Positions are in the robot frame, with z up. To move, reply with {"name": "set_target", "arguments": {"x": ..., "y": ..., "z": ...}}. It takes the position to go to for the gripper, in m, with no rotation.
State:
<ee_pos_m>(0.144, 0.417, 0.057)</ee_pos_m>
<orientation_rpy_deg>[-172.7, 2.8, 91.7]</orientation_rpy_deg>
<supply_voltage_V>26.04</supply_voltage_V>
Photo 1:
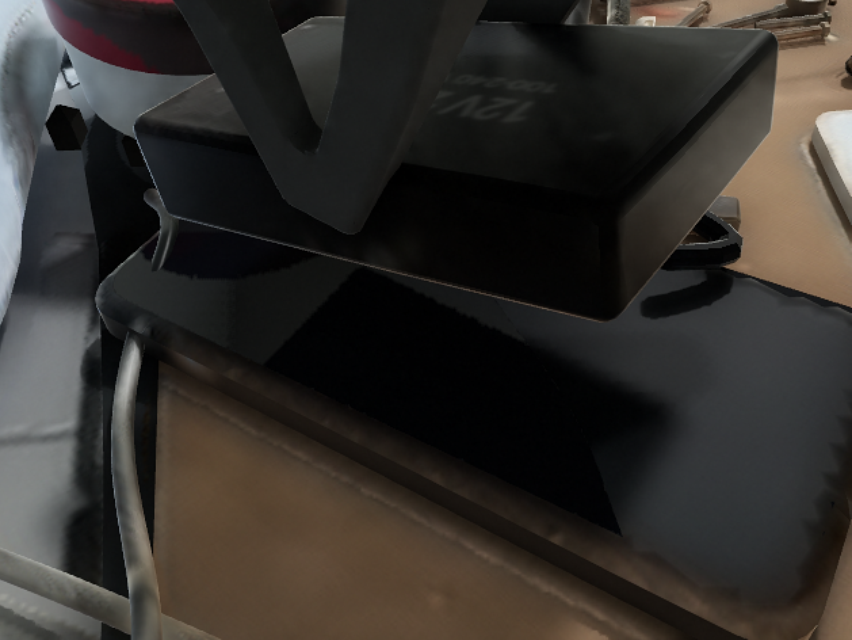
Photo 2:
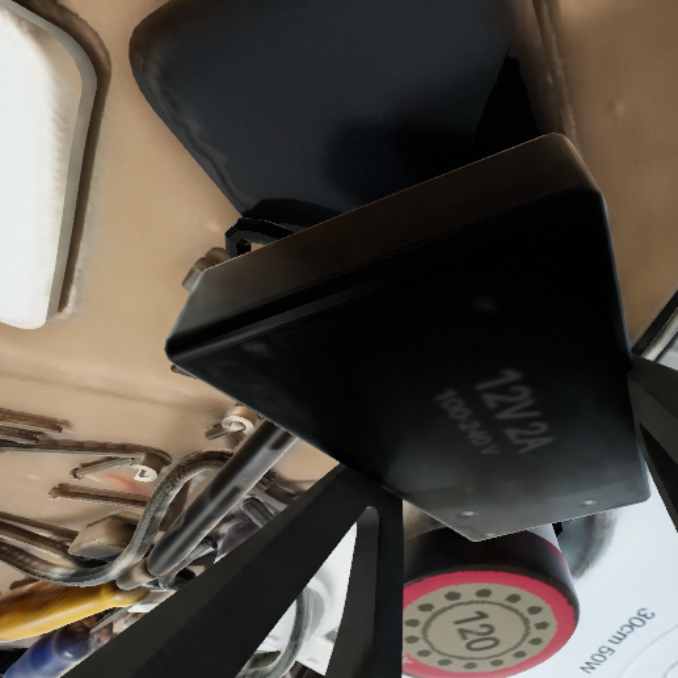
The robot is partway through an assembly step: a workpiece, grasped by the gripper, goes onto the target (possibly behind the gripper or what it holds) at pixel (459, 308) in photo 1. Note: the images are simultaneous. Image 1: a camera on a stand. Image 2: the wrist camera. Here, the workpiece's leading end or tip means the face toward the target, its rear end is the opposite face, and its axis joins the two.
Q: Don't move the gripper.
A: {"name": "set_target", "arguments": {"x": 0.144, "y": 0.417, "z": 0.057}}
